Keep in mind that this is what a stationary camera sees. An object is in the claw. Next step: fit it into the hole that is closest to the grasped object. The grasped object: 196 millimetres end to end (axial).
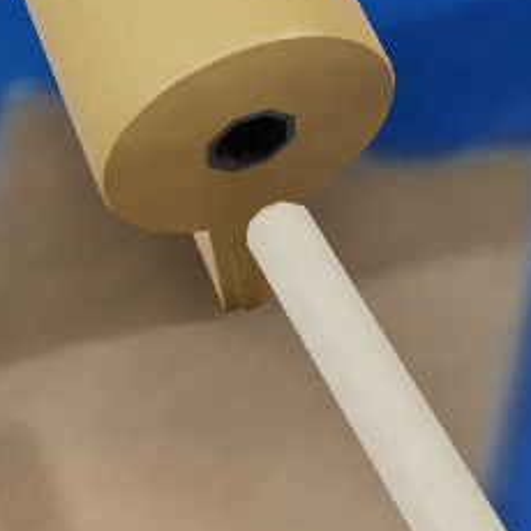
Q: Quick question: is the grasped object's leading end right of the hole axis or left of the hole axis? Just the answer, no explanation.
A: left
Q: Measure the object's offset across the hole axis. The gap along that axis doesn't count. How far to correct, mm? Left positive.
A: -1.3 mm
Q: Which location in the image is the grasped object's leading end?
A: (271, 217)
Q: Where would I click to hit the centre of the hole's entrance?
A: (251, 141)
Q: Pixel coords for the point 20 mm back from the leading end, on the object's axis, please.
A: (371, 386)
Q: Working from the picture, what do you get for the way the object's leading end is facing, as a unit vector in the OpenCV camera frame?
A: [-0.44, -0.77, 0.47]
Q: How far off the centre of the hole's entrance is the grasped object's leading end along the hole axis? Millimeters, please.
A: 9.6 mm
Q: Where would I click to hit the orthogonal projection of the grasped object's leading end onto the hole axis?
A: (286, 219)
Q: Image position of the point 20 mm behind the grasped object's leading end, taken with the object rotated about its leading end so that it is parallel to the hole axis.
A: (353, 397)
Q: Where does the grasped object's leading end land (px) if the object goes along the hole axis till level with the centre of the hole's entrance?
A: (235, 139)
